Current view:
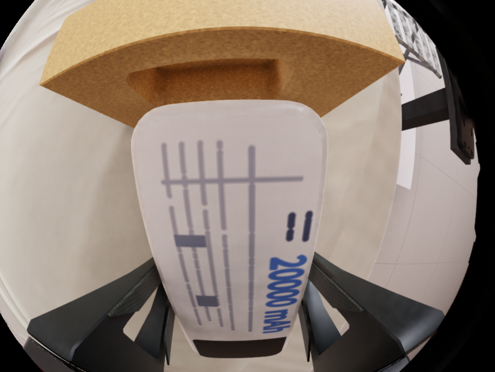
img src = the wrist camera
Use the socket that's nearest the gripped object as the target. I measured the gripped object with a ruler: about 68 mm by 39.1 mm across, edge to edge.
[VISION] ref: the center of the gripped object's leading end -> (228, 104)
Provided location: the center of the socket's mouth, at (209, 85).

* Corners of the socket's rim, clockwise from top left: (117, 76), (299, 61), (277, 100), (155, 107)
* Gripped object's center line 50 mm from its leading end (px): (232, 225)
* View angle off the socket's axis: 63°
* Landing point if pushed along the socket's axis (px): (227, 72)
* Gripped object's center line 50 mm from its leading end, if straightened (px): (233, 237)
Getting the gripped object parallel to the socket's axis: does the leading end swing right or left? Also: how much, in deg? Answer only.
Right, 1°
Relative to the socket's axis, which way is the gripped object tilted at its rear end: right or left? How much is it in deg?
Right, 1°
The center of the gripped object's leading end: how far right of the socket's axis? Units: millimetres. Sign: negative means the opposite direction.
7.6
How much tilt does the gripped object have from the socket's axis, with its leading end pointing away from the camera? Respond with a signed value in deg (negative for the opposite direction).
-15
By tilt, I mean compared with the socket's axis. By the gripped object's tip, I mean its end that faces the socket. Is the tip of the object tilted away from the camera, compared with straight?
No
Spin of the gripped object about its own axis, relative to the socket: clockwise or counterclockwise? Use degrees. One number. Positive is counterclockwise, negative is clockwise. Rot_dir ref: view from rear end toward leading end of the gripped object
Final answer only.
0
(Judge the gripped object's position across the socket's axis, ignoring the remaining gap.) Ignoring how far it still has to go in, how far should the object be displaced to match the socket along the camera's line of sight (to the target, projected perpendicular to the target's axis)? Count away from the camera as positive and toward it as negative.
+11.0 mm
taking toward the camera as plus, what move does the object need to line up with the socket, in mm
-11.0 mm
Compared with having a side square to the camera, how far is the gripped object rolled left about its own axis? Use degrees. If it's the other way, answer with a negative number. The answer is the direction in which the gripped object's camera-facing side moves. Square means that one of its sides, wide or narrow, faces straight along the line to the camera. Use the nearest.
2
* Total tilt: 15°
